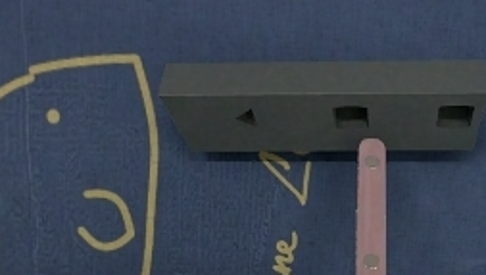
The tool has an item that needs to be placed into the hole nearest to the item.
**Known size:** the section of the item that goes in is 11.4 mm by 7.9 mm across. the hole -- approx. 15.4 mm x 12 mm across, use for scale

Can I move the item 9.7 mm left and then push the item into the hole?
No. Roll the item 7 degrees counterclockwise, as seen from its back end. Then make that move, and guide it straight in.
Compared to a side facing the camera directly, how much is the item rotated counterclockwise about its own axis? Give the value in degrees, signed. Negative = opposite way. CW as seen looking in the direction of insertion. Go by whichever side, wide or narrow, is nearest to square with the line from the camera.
-4
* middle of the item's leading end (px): (371, 143)
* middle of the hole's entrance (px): (350, 117)
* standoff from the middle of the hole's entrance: 14.3 mm
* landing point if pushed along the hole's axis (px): (372, 118)
